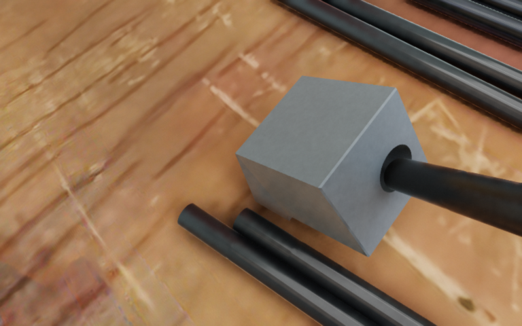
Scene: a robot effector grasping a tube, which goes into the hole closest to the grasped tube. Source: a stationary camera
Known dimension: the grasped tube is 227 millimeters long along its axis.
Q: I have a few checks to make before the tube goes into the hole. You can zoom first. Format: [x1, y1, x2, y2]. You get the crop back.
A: [320, 80, 510, 270]
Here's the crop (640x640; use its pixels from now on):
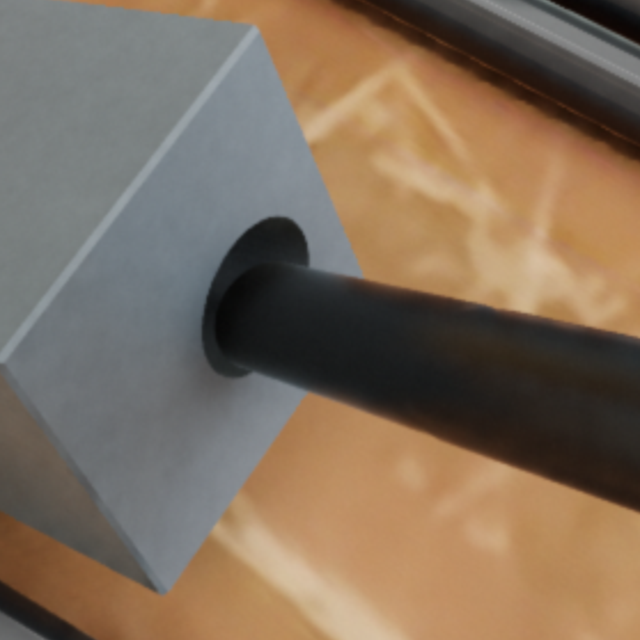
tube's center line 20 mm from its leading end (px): [400, 353]
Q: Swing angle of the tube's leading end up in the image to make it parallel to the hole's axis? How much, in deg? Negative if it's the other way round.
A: 1
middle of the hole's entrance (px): [257, 297]
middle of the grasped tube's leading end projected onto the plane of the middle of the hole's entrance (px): [246, 309]
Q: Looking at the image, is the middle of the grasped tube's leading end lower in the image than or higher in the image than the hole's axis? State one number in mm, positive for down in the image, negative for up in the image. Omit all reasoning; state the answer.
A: 1.4
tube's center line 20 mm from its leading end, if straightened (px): [463, 377]
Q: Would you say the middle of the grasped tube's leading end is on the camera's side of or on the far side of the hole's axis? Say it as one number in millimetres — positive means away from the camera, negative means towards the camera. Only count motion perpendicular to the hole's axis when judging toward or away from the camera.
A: -1.1
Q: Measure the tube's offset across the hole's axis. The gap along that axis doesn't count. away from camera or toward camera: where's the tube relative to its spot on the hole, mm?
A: toward camera, 1.1 mm
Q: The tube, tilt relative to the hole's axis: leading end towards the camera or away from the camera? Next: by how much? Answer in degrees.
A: 25° away
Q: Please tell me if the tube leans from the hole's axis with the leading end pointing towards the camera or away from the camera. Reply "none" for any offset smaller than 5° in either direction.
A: away
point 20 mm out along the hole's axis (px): [449, 356]
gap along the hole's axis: 2.2 mm
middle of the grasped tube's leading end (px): [265, 315]
